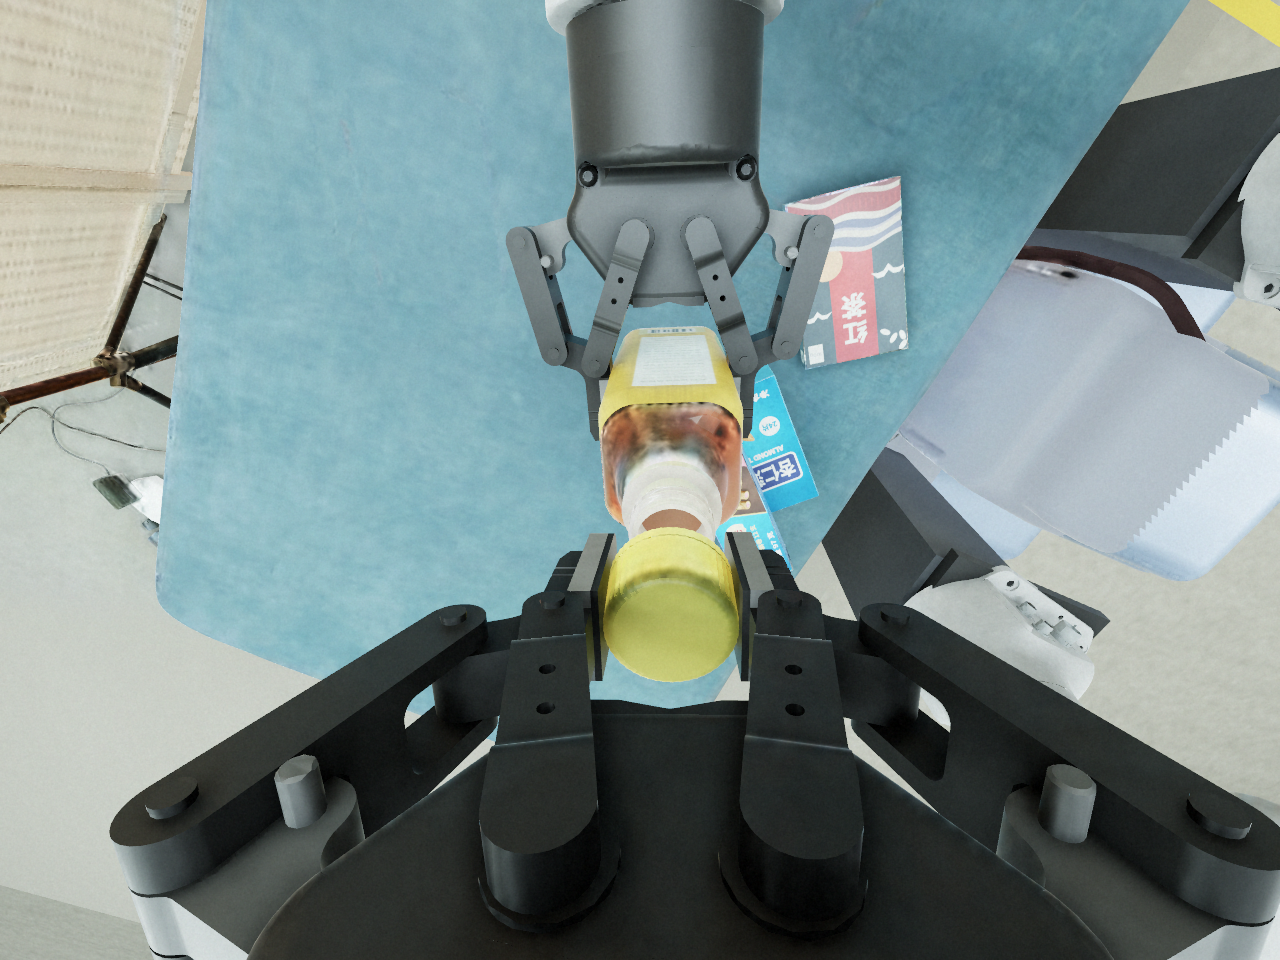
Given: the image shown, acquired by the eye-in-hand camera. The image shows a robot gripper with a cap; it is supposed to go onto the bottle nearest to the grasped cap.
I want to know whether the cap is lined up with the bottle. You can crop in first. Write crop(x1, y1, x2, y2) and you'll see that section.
crop(530, 380, 820, 670)
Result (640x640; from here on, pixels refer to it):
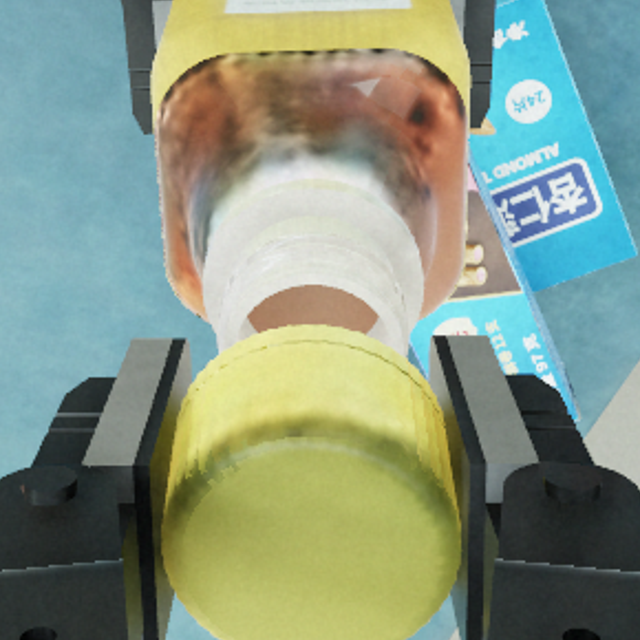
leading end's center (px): (310, 437)
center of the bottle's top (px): (313, 354)
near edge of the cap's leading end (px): (310, 320)
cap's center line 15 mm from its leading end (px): (310, 520)
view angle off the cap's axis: 35°
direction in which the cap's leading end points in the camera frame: [0.04, -0.42, 0.90]
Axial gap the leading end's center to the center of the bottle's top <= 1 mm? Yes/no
no
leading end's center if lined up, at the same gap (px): (313, 480)
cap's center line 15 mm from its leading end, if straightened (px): (309, 519)
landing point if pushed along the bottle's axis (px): (310, 315)
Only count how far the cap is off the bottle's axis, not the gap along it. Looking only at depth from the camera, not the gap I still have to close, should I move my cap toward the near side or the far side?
Toward the far side.
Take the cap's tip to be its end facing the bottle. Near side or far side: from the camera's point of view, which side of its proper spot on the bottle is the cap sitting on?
Near side
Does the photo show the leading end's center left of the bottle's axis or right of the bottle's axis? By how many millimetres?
0.4 mm left
